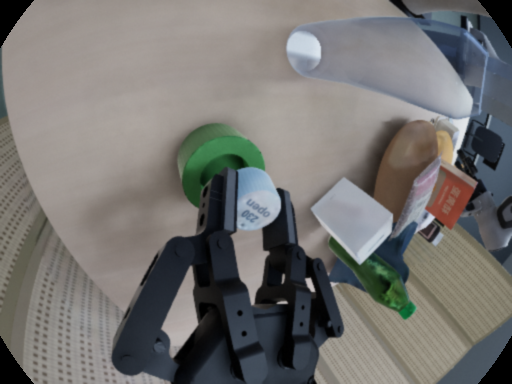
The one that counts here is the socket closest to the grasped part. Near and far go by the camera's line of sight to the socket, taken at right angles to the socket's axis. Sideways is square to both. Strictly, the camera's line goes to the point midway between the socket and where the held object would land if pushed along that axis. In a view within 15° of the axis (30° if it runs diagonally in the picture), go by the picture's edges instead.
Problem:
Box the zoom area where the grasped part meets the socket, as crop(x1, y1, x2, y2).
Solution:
crop(190, 120, 310, 240)
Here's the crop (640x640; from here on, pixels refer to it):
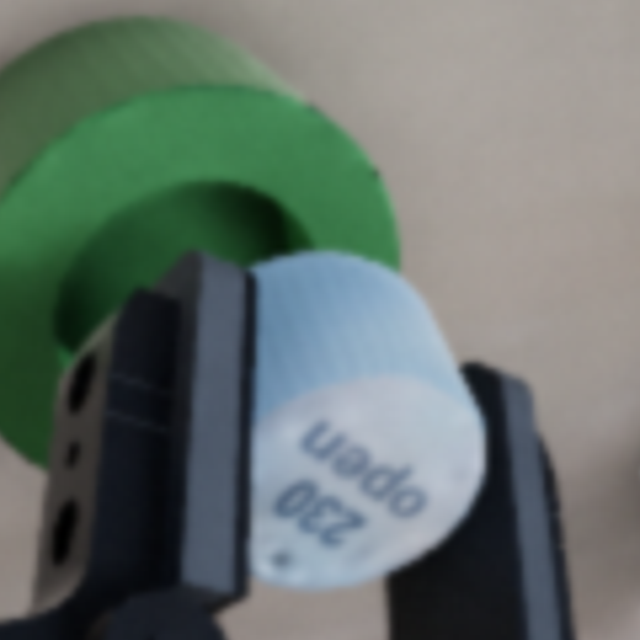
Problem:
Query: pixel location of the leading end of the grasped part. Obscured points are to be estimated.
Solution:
[300, 367]
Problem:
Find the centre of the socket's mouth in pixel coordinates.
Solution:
[191, 310]
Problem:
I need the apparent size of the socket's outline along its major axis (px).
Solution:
279
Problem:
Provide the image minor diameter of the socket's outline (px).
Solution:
231
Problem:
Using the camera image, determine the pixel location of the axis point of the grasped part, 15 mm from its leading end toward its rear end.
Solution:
[331, 448]
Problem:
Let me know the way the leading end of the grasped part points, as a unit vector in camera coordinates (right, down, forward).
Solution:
[-0.27, -0.61, 0.74]
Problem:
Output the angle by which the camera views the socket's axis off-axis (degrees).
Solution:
34
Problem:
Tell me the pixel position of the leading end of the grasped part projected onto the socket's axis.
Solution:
[244, 394]
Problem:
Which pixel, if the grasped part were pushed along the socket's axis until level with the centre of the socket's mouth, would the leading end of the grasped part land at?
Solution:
[241, 287]
